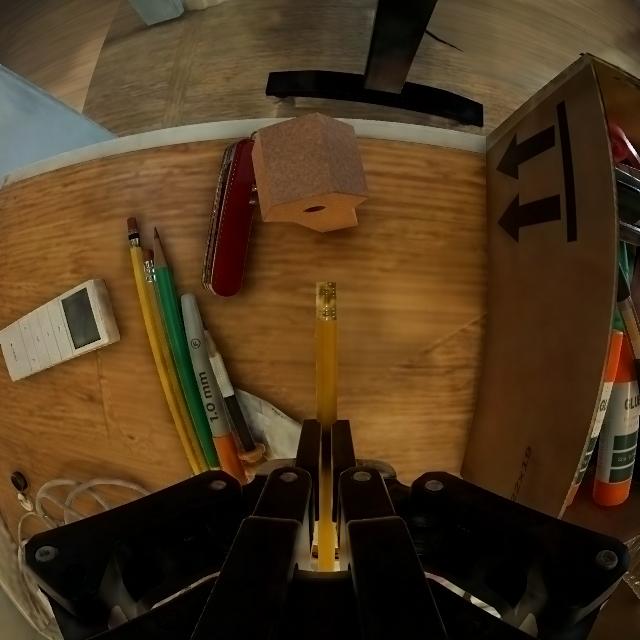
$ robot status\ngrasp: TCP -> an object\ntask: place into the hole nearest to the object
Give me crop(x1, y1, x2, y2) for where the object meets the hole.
crop(220, 130, 490, 400)
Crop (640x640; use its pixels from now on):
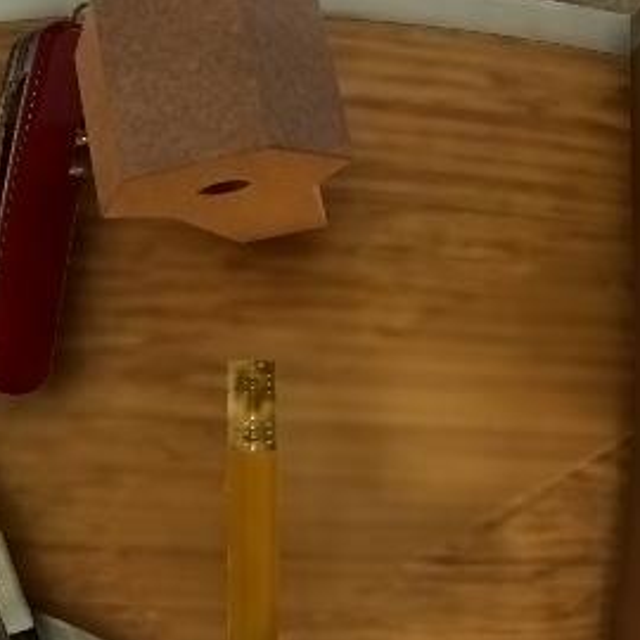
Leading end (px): (252, 361)
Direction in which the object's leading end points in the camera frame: [-0.01, -1.00, -0.09]
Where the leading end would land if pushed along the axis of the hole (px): (219, 182)
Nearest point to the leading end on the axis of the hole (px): (256, 360)
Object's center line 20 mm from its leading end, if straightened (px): (276, 490)

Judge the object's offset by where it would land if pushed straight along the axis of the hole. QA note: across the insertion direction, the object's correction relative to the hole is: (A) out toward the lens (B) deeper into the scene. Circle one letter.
B

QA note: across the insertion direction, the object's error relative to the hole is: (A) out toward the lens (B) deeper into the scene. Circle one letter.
A

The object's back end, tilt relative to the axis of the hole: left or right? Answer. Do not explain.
Left

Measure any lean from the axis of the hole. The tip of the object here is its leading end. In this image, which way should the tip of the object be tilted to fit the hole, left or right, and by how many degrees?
Left, 10 degrees
